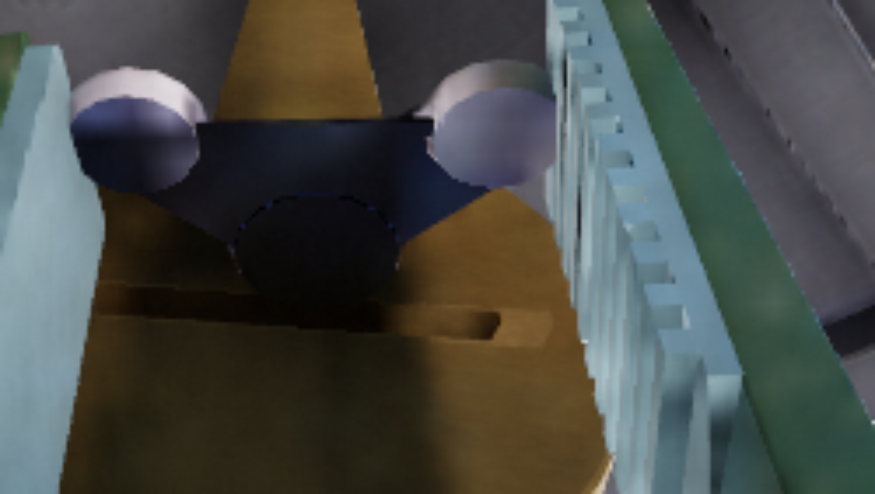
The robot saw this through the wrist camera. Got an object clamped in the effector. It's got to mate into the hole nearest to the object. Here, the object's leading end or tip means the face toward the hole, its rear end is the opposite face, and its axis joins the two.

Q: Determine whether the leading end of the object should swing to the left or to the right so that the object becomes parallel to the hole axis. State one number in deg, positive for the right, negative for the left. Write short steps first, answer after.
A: Leading end at (317, 304)
30 mm back along its center line: (314, 81)
If it were straight, that would be at (342, 68)
The difference has a component of 26.5 px to the left
At about 11.01 px/mm, that's 26.5 / 11.01 = 2.4 mm
Its rear end leans asin(2.4 / 30) = 5° that way, so its leading end points to the right
=> -5

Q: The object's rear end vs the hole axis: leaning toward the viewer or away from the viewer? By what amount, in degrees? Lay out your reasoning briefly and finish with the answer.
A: If it were straight, the object would be seen about 46° from end-on
It's seen about 42° from end-on
Its rear end leans 46 - 42 = 4° toward the viewer, so its leading end points away from the viewer
=> toward, 4°

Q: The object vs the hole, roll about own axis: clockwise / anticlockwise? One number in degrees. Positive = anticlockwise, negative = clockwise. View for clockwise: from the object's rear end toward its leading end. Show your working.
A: Across its leading end, its midline runs from (275, 304) to (359, 303)
Matched to the hole, that would run from (275, 303) to (359, 304)
So it's rolled about 1° anticlockwise
=> 1

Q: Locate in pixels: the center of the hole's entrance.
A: (293, 312)

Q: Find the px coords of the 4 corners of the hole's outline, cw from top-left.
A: (90, 283), (499, 311), (503, 341), (83, 312)

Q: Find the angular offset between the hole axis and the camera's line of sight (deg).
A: 46°

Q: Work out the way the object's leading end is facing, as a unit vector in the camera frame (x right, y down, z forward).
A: [0.05, 0.75, 0.65]

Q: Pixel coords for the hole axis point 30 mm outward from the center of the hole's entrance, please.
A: (314, 78)

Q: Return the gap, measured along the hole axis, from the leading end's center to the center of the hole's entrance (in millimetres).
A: 1.3 mm

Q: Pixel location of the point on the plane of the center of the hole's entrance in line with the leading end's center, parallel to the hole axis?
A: (316, 313)
